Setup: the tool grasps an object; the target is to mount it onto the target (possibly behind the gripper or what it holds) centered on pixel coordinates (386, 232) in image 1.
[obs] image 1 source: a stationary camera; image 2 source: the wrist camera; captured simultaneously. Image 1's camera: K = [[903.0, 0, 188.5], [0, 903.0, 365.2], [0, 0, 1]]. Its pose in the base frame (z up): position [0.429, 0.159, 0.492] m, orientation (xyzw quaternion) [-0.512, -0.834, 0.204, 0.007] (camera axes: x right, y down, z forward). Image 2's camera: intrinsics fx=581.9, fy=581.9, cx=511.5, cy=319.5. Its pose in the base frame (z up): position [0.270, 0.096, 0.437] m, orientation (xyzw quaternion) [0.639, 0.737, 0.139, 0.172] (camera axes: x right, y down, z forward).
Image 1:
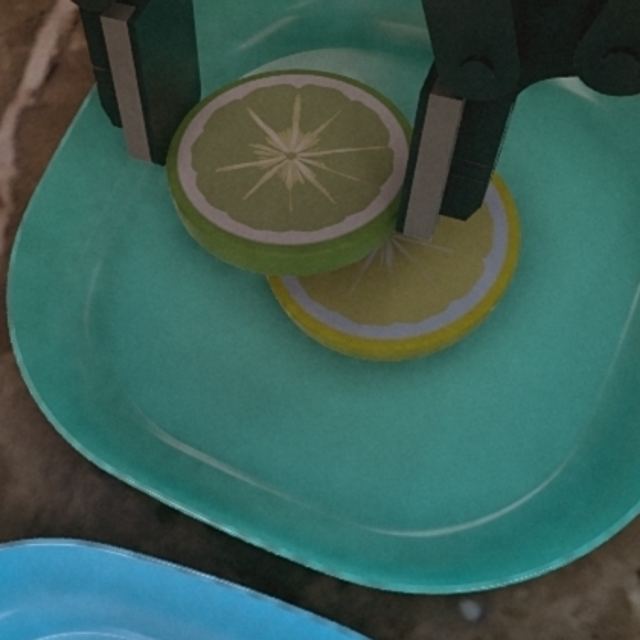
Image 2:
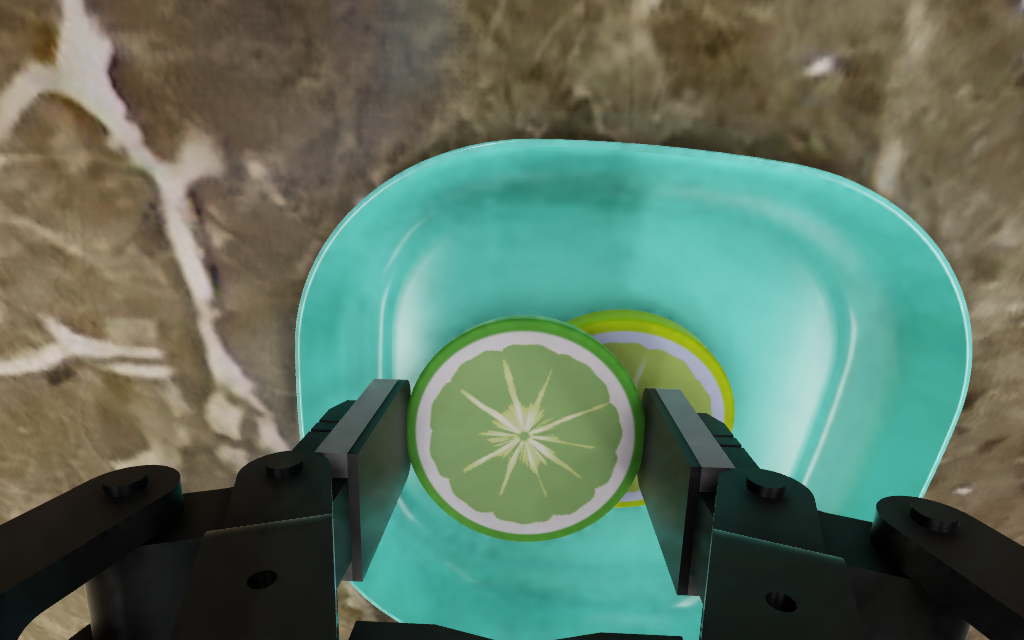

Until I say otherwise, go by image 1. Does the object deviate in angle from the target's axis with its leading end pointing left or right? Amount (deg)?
6 degrees left

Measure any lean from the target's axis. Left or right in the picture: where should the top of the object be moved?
Left

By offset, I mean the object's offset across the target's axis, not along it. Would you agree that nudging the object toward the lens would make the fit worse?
No

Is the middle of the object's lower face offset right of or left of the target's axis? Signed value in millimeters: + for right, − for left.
-18.4

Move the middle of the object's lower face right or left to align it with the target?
Right

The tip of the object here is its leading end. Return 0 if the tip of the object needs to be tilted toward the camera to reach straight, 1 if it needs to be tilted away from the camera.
1

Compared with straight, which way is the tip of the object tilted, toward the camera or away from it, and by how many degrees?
Toward the camera, 10°

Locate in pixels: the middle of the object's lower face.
(291, 183)

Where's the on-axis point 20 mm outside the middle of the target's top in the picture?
(387, 179)

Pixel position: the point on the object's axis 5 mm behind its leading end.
(291, 166)

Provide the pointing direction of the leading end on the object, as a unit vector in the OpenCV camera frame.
[0.10, 0.52, 0.85]

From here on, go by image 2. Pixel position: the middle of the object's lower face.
(525, 420)

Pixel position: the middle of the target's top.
(618, 422)

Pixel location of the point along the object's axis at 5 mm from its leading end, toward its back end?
(524, 430)

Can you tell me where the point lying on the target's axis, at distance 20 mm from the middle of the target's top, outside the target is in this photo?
(627, 481)

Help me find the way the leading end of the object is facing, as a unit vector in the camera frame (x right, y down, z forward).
[0.05, -0.23, 0.97]

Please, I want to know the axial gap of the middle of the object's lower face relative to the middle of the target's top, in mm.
5.1

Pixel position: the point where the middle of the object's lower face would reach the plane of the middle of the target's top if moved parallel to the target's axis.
(526, 407)

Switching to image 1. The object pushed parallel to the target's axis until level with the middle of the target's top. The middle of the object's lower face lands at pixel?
(293, 196)

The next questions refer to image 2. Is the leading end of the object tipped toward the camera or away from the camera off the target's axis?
Away

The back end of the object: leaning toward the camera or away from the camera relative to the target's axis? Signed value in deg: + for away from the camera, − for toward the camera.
-12

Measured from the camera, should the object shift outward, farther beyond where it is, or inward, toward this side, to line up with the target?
Outward

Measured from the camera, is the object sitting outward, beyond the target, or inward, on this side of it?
Inward

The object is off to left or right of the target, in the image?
Left
